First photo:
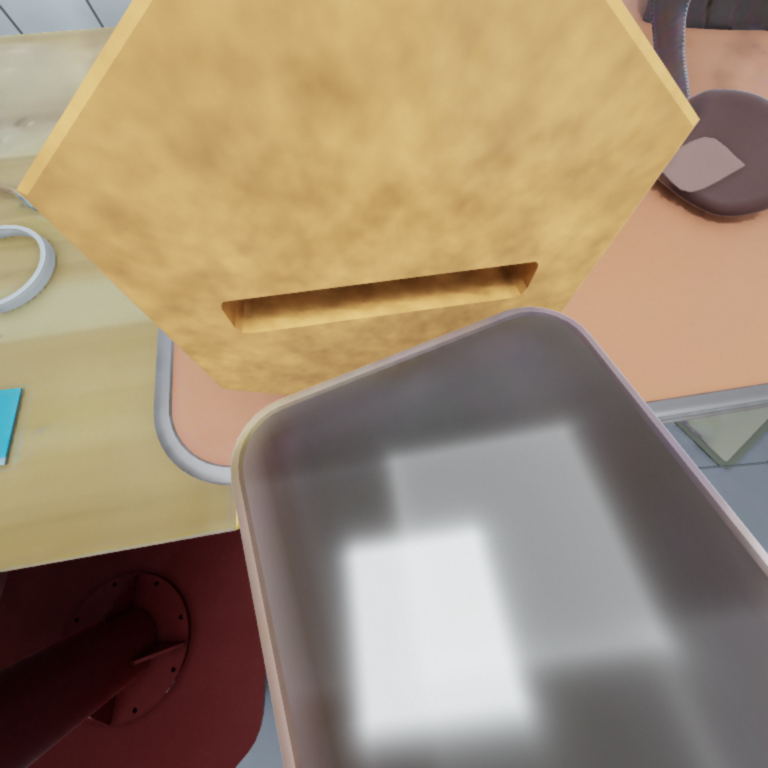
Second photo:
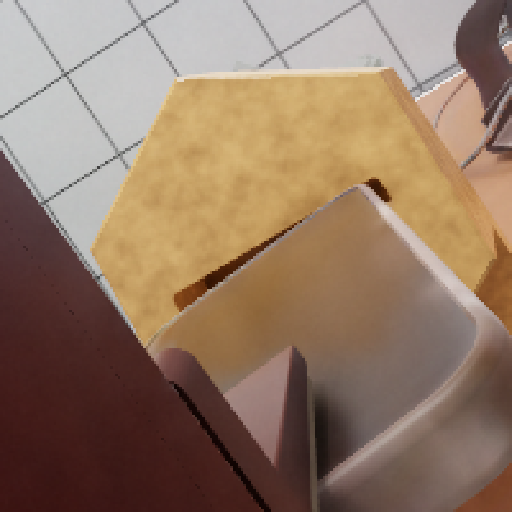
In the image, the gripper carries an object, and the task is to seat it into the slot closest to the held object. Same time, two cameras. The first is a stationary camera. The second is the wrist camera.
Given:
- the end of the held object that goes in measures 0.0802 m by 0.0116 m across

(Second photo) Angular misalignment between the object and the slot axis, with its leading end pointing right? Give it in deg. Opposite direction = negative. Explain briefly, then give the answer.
Leading end at (265, 271)
50 mm back along its center line: (263, 316)
If it were straight, that would be at (217, 325)
The difference has a component of 45.1 px right
At about 3.99 px/mm, that's 45.1 / 3.99 = 11.3 mm
Its tail end leans asin(11.3 / 50) = 13° that way, so its leading end points left
So: -13
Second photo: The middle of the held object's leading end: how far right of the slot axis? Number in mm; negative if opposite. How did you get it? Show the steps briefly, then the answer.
Leading end at (265, 271), slot at (280, 254)
Gap along the axis ≈ 19.7 mm
Pushed straight in, it lands at (279, 255)
Its miss has a component of 1.2 px left
Scale that way ≈ 3.03 px/mm
Offset = 1.2 / 3.03 = 0.4 mm
So: -0.4
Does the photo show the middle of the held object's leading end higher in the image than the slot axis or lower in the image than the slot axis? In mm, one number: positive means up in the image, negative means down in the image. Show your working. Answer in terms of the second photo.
Leading end at (265, 271), slot at (280, 254)
Gap along the axis ≈ 19.7 mm
Pushed straight in, it lands at (279, 255)
Its miss has a component of 1.0 px down in the image
Scale that way ≈ 3.09 px/mm
Offset = 1.0 / 3.09 = 0.3 mm
So: -0.3
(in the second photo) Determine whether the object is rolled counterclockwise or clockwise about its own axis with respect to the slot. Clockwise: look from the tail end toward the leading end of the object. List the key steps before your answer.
Across its leading end, its midline runs from (177, 336) to (352, 206)
Matched to the slot, that would run from (172, 328) to (357, 213)
So it's rolled about 5° counterclockwise
So: Counterclockwise
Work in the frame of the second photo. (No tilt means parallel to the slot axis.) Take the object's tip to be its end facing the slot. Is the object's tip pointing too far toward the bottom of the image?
Yes
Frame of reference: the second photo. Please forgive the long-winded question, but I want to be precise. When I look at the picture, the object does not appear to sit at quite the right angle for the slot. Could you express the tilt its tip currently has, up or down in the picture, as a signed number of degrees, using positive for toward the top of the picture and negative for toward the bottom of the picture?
-3°
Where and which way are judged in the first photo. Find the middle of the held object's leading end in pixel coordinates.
(396, 361)
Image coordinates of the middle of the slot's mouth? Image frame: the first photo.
(384, 299)
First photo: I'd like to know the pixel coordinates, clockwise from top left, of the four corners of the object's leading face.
(250, 406), (528, 297), (513, 325), (272, 420)
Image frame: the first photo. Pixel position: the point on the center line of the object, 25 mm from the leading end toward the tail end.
(443, 462)
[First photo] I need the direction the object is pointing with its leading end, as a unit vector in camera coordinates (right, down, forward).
[-0.37, -0.85, 0.38]
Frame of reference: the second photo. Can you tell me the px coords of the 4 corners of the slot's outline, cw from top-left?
(170, 296), (376, 175), (398, 209), (189, 329)
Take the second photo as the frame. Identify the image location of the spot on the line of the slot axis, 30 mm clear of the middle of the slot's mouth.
(258, 279)
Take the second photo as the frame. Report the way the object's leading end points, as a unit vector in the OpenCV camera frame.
[0.02, 0.04, 1.00]
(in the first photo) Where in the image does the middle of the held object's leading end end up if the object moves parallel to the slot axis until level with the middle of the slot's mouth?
(383, 299)
